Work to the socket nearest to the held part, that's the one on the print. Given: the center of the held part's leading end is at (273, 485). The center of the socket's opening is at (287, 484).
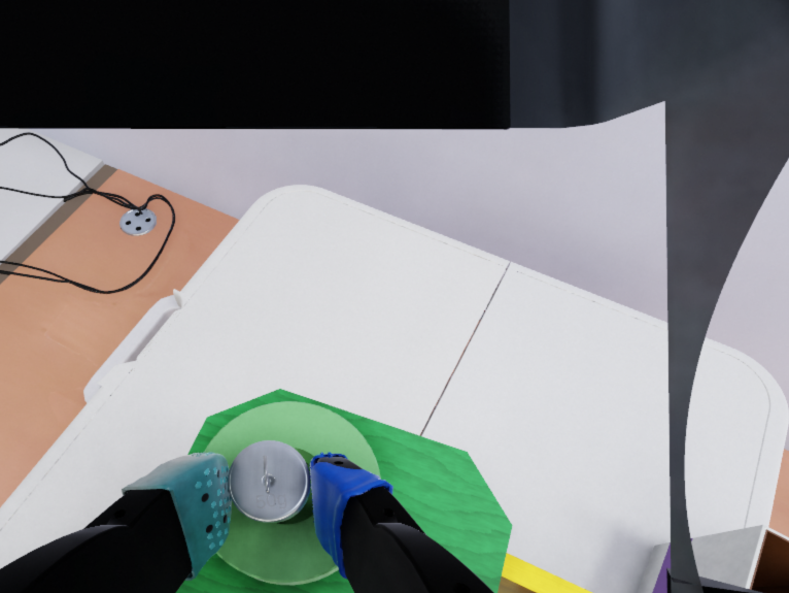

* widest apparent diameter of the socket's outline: 81 px
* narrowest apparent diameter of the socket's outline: 76 px
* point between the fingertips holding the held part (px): (271, 471)
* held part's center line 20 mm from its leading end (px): (266, 478)
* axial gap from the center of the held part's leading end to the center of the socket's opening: 1.03 cm
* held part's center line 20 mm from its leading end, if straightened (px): (265, 464)
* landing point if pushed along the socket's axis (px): (276, 493)

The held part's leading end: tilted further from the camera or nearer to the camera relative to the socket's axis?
further

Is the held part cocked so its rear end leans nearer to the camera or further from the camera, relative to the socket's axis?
nearer

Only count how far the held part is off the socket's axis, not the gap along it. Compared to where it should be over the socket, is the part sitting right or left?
left

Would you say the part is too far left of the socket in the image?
Yes

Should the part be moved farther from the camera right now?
Yes
